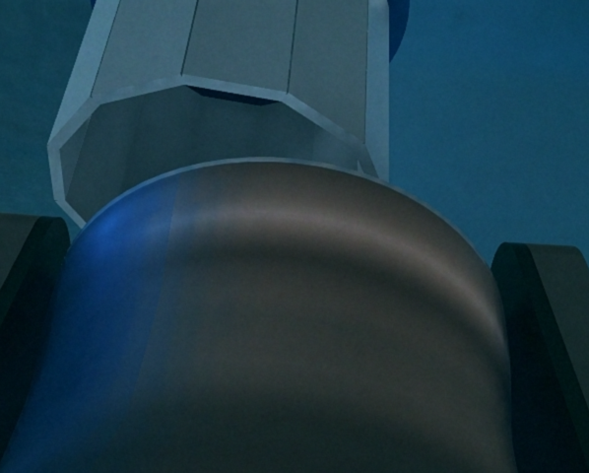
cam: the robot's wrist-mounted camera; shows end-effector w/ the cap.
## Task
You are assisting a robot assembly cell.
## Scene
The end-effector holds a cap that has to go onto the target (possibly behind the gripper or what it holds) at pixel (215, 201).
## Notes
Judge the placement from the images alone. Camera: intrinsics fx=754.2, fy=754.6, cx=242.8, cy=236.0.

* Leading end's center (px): [273, 341]
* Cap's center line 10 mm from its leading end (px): [266, 419]
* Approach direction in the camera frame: [0.11, -0.82, 0.56]
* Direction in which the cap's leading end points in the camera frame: [0.10, -0.64, 0.76]
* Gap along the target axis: 18 mm
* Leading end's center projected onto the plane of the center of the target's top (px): [286, 208]
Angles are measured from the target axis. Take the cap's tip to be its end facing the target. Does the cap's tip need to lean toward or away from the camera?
It needs to lean toward the camera.
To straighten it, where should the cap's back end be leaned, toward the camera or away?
It should be leaned away from the camera.
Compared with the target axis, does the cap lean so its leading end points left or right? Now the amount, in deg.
Right, 1°
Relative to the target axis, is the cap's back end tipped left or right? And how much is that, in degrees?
Left, 1°
